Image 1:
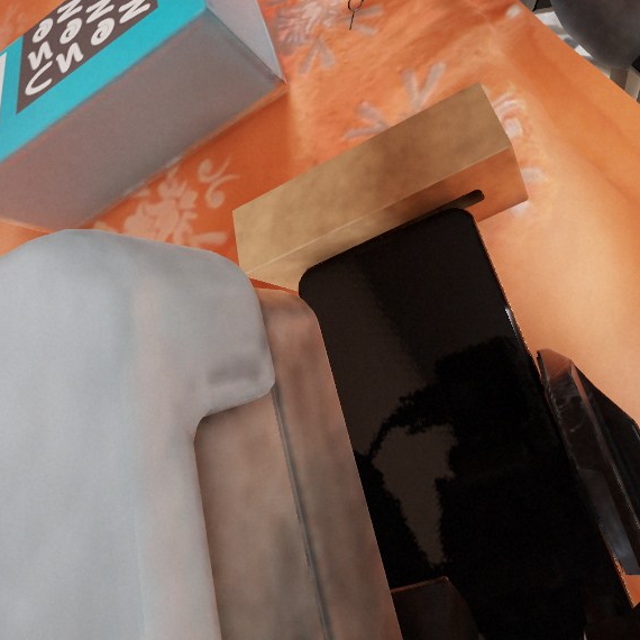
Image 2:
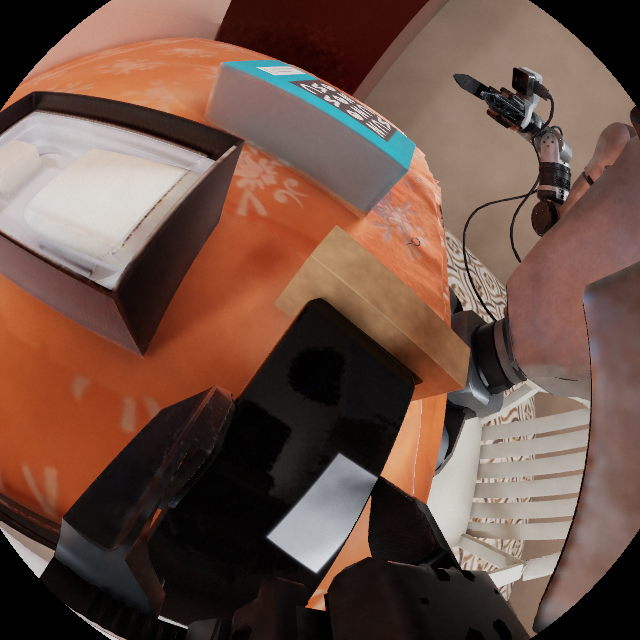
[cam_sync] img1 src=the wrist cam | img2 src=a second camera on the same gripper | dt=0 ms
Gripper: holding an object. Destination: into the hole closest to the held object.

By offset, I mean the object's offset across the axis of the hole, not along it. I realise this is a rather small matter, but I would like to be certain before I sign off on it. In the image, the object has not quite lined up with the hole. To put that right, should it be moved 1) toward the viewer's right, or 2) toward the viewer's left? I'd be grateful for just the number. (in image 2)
1
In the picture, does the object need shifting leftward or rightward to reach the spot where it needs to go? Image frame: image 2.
It needs shifting rightward.
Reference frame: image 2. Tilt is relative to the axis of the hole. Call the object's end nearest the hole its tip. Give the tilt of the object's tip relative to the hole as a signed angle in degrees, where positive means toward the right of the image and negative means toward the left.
+2°
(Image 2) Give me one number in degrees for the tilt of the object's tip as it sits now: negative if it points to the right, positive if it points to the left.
-2°
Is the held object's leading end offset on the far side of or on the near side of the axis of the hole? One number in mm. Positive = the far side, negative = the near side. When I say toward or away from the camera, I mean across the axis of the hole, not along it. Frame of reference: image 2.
-5.3
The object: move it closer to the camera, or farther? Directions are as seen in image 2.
Farther
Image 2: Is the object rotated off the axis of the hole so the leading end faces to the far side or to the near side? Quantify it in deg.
near side, 2°
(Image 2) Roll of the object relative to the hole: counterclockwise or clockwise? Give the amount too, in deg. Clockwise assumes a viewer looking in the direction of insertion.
clockwise, 1°
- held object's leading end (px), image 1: (379, 240)
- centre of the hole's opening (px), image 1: (392, 235)
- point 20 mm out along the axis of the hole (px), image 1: (408, 283)
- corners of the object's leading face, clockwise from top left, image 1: (299, 270), (457, 202), (462, 209), (311, 273)
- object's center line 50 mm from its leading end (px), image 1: (420, 375)
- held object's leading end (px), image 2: (368, 341)
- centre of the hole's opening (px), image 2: (371, 346)
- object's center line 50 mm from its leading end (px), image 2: (321, 429)
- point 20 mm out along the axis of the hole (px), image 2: (357, 378)
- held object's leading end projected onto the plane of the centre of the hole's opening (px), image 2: (369, 339)
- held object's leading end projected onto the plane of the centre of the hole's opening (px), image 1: (378, 237)
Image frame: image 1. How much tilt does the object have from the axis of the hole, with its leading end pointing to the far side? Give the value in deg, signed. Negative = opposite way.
-3
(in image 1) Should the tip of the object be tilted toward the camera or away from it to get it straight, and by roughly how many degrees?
Away from the camera, 3°
